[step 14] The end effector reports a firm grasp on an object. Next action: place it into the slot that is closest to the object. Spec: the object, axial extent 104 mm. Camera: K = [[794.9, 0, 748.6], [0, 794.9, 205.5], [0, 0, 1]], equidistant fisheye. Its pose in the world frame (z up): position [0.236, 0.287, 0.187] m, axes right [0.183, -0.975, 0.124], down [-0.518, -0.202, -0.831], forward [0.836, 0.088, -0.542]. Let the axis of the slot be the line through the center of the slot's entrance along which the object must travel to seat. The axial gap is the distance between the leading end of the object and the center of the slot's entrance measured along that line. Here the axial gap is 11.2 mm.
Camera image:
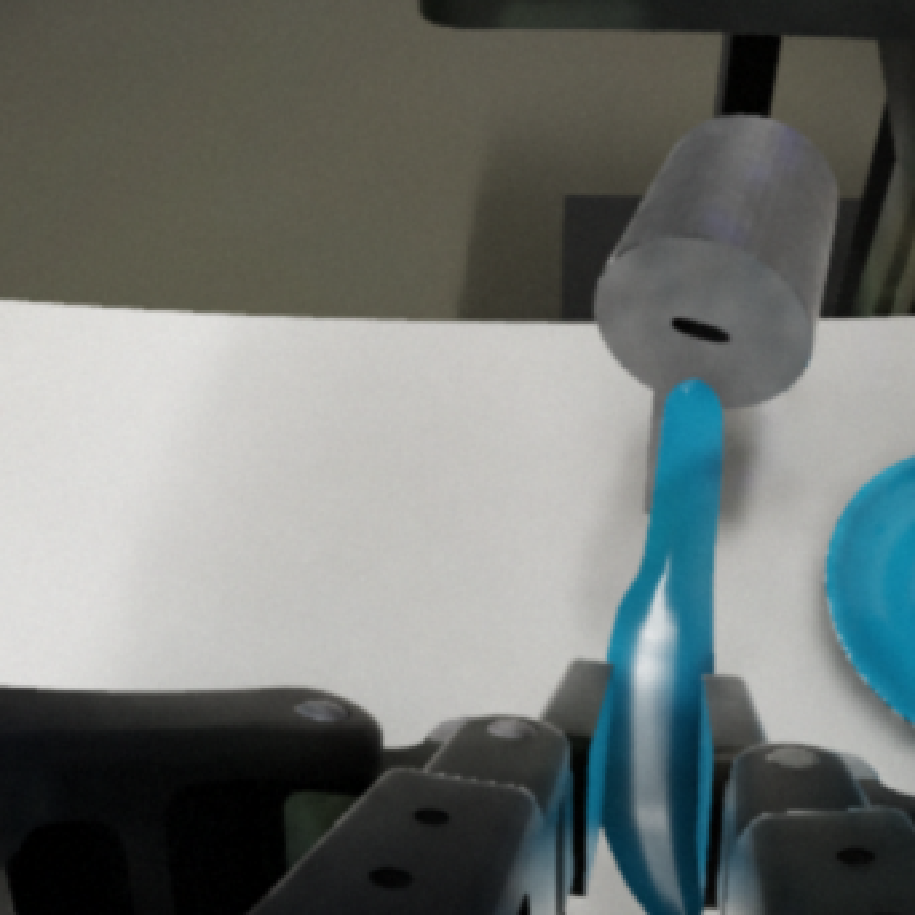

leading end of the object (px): (695, 382)
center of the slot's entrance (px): (700, 330)
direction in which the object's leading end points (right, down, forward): [0.02, -0.54, 0.84]
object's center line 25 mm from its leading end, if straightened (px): (664, 475)
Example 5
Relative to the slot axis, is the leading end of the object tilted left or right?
left
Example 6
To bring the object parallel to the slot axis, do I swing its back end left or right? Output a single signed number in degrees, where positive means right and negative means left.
-9
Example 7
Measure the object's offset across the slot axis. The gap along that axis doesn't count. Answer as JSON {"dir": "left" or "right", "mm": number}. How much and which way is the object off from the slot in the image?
{"dir": "right", "mm": 2.6}
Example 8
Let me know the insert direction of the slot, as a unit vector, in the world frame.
[1.00, 0.00, 0.00]
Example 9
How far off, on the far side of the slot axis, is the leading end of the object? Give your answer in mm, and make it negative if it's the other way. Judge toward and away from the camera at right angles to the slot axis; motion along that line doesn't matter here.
+3.6
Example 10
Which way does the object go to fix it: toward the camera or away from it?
Toward the camera, 3.6 mm.
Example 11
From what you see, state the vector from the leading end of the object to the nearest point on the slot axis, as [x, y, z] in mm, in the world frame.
[0.0, 2.0, 4.0]
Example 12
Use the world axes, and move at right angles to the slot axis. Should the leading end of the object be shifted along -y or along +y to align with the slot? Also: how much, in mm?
2.0 mm +y
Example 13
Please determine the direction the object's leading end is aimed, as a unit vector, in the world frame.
[0.99, 0.16, 0.00]
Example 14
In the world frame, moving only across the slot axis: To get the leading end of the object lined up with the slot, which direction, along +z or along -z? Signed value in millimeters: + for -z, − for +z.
-4.0
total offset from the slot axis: 4.5 mm
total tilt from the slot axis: 9 degrees
